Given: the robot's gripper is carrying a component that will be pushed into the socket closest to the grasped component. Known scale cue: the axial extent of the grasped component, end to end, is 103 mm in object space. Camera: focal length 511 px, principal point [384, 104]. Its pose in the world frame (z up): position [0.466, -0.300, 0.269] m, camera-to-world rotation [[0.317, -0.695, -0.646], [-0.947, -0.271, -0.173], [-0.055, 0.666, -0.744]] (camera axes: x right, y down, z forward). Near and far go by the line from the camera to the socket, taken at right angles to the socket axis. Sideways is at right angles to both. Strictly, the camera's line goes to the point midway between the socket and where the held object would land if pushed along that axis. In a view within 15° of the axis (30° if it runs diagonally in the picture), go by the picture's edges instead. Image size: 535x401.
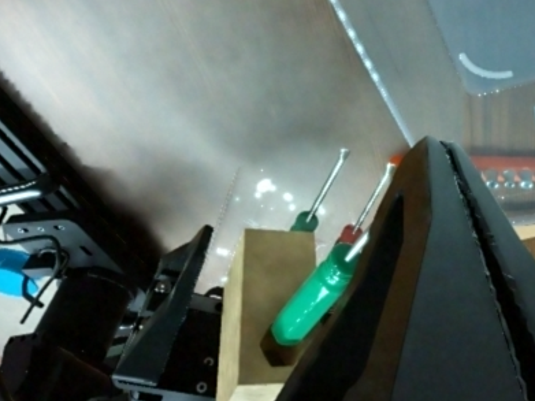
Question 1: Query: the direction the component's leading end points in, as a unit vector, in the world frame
[-0.99, 0.15, 0.04]
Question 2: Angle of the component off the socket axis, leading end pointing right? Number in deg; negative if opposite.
-5.0
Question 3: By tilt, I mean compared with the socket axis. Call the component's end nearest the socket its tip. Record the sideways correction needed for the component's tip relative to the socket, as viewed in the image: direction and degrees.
Right, 5.0°
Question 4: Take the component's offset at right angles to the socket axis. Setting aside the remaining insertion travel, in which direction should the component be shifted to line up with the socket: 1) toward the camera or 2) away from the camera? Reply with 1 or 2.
1
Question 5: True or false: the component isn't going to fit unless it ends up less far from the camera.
True
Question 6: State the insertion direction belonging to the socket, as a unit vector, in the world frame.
[-1.00, 0.05, 0.00]
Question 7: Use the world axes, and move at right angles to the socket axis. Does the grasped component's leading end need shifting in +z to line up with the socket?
Yes
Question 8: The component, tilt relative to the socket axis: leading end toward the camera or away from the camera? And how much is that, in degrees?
Toward, 4.4°
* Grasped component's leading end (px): [285, 332]
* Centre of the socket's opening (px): [282, 344]
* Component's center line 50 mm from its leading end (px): [345, 261]
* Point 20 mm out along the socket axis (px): [296, 320]
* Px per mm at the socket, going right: 2.9
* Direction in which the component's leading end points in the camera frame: [-0.46, 0.67, 0.58]
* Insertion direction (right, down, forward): [-0.36, 0.68, 0.64]
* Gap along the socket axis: 3.1 mm
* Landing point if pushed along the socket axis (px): [283, 335]
